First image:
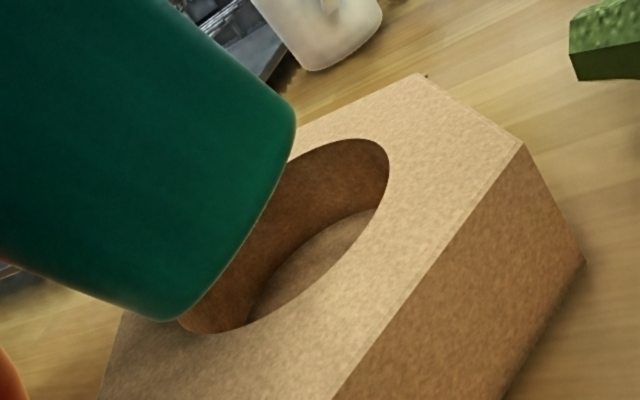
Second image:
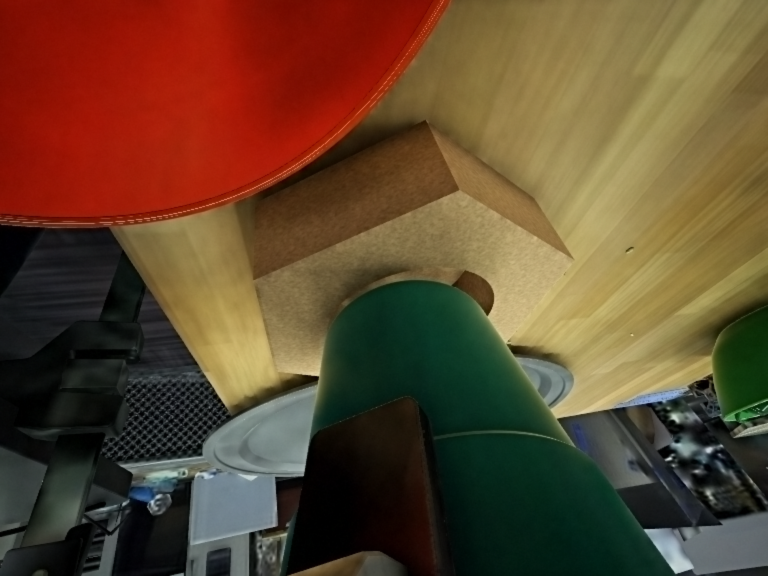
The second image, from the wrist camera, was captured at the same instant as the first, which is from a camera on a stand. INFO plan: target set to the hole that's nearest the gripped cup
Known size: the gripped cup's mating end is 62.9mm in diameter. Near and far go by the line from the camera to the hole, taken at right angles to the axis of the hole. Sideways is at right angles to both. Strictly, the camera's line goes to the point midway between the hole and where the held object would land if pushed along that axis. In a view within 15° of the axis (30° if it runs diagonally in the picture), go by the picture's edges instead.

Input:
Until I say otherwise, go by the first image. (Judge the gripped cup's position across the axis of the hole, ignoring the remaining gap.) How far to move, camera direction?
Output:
1.2 mm away from the camera.
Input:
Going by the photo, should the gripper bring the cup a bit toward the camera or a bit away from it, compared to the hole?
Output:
A bit away from the camera, 1.2 mm.
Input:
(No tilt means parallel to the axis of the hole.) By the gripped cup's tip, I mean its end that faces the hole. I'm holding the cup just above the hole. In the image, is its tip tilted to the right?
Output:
Yes
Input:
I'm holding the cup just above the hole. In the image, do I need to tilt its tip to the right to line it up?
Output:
No
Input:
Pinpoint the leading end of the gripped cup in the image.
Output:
(231, 214)
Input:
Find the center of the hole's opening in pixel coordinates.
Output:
(275, 224)
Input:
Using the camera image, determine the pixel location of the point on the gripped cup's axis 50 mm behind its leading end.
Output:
(28, 93)
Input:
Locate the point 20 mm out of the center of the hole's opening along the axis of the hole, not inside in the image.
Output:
(225, 166)
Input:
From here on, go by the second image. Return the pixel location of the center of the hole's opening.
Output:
(412, 322)
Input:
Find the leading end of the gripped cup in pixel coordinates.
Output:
(406, 343)
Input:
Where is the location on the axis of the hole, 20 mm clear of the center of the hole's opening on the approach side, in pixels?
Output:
(425, 369)
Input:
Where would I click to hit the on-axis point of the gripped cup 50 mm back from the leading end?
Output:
(439, 484)
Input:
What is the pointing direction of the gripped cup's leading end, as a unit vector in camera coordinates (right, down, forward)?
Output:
[-0.11, -0.58, 0.81]
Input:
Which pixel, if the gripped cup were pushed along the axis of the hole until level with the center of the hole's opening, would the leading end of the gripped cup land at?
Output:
(400, 318)
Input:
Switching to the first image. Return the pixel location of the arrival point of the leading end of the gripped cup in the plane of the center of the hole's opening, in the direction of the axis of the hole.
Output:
(257, 243)
